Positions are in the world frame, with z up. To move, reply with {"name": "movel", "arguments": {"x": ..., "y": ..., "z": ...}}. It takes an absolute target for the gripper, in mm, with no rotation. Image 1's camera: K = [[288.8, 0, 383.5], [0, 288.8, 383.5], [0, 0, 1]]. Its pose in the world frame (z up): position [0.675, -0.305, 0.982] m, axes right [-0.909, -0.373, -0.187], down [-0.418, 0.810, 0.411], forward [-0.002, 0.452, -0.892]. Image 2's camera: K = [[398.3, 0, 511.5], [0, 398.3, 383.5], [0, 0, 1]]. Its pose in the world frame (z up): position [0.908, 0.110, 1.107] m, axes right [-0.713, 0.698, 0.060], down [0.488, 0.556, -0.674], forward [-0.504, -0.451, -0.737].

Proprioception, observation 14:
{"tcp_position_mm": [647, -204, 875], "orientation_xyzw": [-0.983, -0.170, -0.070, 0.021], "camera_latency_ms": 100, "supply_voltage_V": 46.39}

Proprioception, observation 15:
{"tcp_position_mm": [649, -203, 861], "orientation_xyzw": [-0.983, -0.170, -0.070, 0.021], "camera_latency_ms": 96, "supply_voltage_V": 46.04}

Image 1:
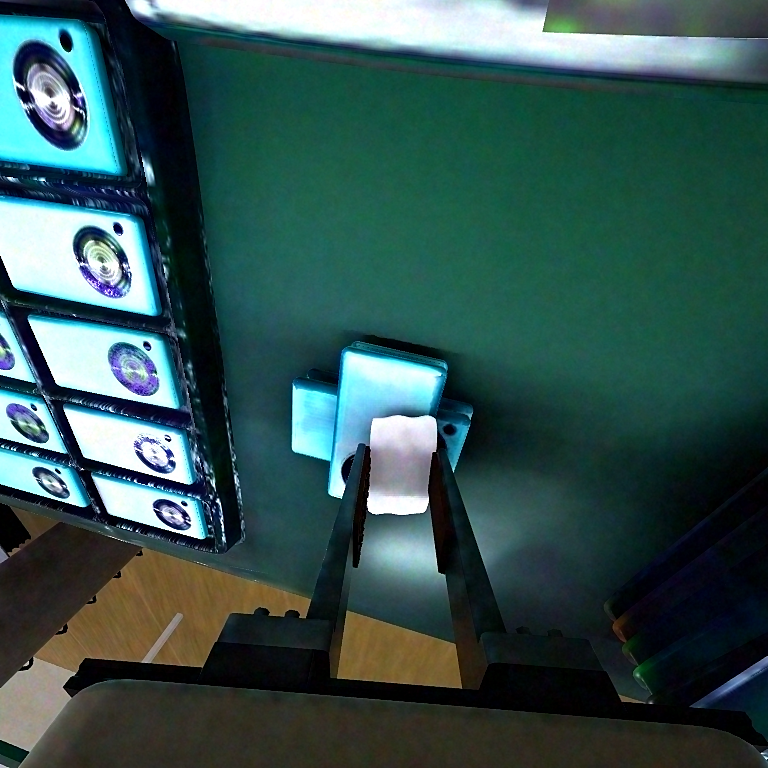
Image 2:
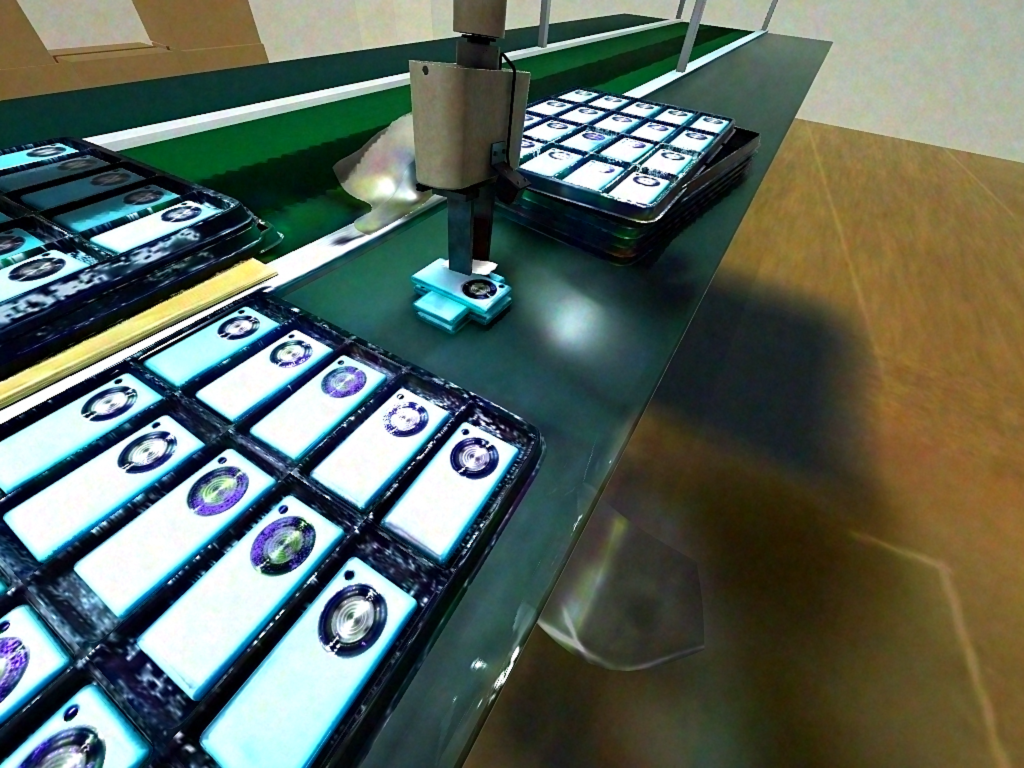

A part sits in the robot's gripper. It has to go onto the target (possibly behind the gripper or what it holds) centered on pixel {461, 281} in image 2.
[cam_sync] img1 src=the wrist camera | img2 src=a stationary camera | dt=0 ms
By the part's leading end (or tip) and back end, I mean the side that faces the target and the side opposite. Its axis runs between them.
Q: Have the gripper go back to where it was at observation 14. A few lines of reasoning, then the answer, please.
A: Now at [649, -203, 861]
Move by [-2, -1, 14]
x: 649 - 2 = 647
y: -203 - 1 = -204
z: 861 + 14 = 875
Final answer: {"name": "movel", "arguments": {"x": 647, "y": -204, "z": 875}}

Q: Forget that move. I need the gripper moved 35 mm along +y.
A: {"name": "movel", "arguments": {"x": 649, "y": -168, "z": 861}}
